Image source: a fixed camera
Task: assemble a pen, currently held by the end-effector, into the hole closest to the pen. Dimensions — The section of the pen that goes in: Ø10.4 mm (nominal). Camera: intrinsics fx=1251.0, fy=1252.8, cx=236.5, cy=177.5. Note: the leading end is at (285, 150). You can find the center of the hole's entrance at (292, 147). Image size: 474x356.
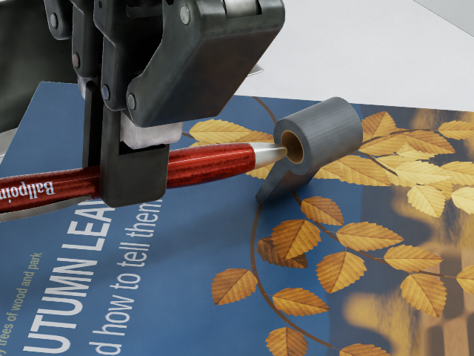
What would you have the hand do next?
Tilt the pen's rear end 12.0 deg toward the bottom of the picture, pivoting on its leading end. Move the pen 2 mm to the near side. Then slide it straight in.

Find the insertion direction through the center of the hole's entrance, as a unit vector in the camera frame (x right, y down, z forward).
[0.79, -0.35, 0.50]

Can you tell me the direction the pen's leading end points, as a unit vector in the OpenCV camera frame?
[0.87, -0.16, 0.47]

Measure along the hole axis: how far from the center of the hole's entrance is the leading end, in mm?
2 mm

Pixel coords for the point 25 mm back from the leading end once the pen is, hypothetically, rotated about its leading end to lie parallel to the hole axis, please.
(229, 174)

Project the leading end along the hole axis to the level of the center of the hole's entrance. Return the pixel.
(289, 148)

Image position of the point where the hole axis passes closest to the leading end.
(287, 149)
